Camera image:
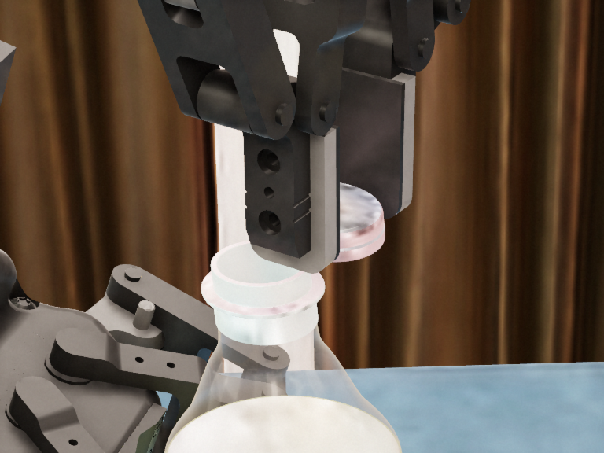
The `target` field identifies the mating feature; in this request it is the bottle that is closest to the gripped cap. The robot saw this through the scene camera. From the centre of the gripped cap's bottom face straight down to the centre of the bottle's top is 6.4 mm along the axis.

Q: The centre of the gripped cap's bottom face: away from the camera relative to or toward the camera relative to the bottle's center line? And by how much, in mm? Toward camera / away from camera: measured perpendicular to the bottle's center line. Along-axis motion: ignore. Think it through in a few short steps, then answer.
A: Leading end at (328, 234), bottle at (260, 261)
Gap along the axis ≈ 6.4 mm
Pushed straight on, it lands at (328, 256)
Its miss has a component of 3.6 px away from the camera
Scale that way ≈ 1.91 px/mm
Offset = 3.6 / 1.91 = 1.9 mm
So: away, 1.9 mm
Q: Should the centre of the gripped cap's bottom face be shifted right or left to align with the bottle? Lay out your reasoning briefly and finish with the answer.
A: Leading end at (328, 234), bottle at (260, 261)
Gap along the axis ≈ 6.4 mm
Pushed straight on, it lands at (328, 256)
Its miss has a component of 68.2 px right
Scale that way ≈ 4.0 px/mm
Offset = 68.2 / 4.0 = 17.0 mm
So: left
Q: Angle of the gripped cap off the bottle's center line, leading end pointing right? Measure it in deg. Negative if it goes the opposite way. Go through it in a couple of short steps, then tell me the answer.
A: Leading end at (328, 234)
10 mm back along its center line: (330, 198)
If it were straight, that would be at (327, 198)
The difference has a component of 3.0 px right
At about 4.05 px/mm, that's 3.0 / 4.05 = 0.7 mm
Its rear end leans asin(0.7 / 10) = 4° that way, so its leading end points left
So: -4
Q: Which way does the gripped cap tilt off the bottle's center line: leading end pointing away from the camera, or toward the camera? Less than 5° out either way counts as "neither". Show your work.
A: If it were straight, the gripped cap would be seen about 62° from end-on
It's seen about 61° from end-on
Its rear end leans 62 - 61 = 1° toward the camera, so its leading end points away from the camera
So: neither
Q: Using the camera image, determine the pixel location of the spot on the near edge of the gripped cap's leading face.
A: (329, 262)
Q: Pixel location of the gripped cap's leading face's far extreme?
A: (326, 206)
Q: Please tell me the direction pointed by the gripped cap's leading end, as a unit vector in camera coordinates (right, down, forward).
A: [-0.06, 0.87, 0.49]
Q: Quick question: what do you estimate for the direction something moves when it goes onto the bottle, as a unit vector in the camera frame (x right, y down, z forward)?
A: [0.02, 0.88, 0.47]
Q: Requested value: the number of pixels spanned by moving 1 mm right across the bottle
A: 4.0
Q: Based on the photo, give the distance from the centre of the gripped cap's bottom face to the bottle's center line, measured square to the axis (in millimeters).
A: 17.1 mm
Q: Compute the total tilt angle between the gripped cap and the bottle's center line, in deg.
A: 5°
